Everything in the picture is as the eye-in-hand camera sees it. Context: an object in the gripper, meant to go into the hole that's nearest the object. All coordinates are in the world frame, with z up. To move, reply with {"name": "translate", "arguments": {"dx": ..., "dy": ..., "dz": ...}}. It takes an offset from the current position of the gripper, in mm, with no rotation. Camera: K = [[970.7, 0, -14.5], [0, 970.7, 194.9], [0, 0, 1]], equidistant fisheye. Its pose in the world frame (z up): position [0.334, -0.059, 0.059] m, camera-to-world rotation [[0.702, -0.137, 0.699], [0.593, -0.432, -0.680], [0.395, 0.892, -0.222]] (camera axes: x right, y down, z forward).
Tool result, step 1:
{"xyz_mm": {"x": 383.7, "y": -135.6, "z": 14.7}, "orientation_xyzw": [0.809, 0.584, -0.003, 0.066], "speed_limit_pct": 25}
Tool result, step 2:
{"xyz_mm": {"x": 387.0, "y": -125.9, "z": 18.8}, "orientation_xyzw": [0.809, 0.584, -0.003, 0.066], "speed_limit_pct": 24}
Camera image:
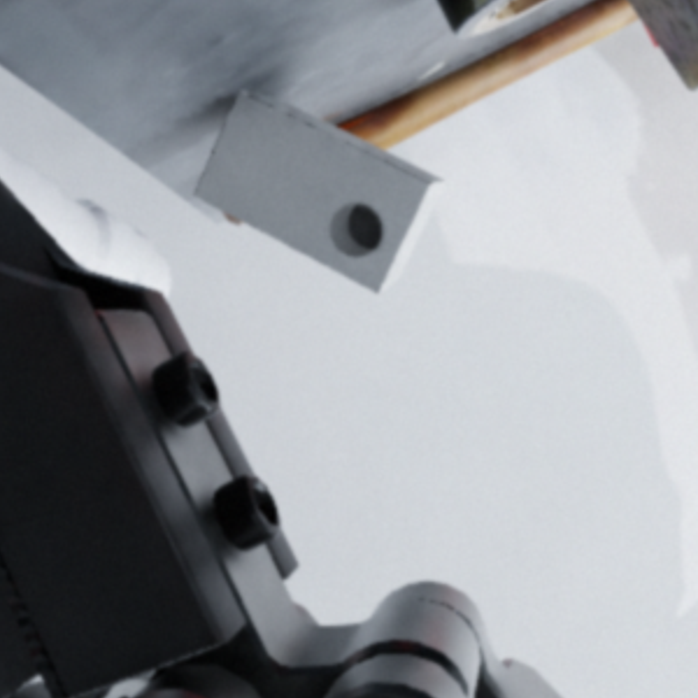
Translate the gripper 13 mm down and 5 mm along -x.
{"name": "translate", "arguments": {"dx": -5.0, "dy": 0.0, "dz": -13.0}}
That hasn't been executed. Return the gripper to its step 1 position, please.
{"name": "translate", "arguments": {"dx": -3.3, "dy": -9.7, "dz": -4.1}}
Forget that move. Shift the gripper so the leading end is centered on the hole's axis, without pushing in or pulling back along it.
{"name": "translate", "arguments": {"dx": -0.2, "dy": -0.9, "dz": 1.6}}
